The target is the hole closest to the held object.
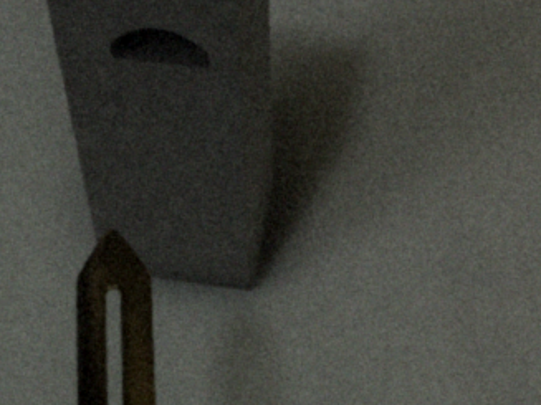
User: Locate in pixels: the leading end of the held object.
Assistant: (111, 230)

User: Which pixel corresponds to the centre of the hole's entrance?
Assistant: (158, 46)

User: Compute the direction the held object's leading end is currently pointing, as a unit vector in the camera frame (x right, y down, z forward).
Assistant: [-0.05, -0.89, 0.46]

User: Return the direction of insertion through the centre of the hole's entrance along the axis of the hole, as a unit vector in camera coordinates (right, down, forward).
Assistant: [0.19, -0.87, 0.46]

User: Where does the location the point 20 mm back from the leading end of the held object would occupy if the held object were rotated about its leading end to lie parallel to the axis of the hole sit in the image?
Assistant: (77, 361)

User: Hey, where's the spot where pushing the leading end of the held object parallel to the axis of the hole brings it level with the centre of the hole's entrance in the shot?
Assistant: (160, 47)
